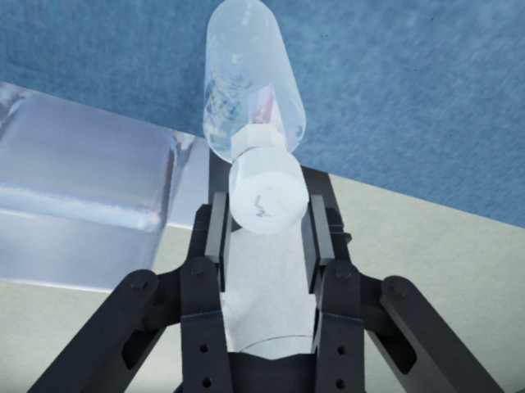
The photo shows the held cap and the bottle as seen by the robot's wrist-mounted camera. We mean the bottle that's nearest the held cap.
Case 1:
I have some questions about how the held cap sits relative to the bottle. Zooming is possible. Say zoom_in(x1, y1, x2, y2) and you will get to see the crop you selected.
zoom_in(210, 130, 330, 250)
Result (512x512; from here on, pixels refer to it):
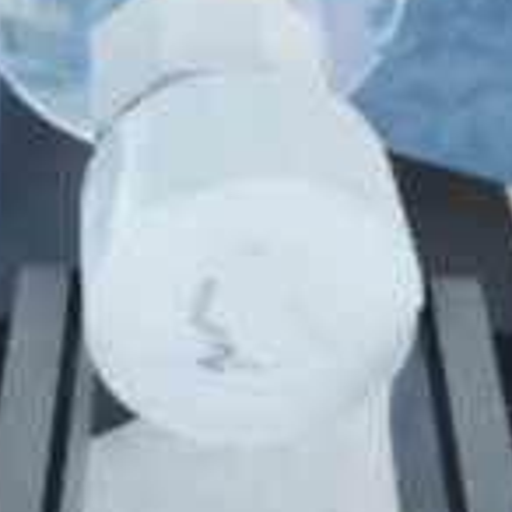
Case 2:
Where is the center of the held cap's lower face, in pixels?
[236, 198]
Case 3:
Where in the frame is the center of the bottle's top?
[217, 165]
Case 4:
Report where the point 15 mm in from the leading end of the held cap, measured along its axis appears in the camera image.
[249, 285]
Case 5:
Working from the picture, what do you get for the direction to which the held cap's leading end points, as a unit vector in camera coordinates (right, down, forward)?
[-0.08, -0.62, 0.78]
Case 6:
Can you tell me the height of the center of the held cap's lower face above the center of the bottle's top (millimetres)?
5
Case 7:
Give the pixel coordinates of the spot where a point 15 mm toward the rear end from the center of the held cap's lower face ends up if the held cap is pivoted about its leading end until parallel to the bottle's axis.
[249, 299]
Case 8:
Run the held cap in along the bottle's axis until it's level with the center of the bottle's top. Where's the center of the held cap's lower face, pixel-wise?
[232, 167]
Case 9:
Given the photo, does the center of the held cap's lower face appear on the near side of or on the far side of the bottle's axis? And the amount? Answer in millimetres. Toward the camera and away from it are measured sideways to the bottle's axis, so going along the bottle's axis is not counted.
1 mm to the far side
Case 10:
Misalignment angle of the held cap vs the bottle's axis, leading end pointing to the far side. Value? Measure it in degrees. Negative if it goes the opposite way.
+7.2
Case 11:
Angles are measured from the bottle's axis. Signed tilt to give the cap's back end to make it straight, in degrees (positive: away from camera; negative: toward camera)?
+7.2°
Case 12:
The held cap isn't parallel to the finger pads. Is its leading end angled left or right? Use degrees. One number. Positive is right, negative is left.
-4.5
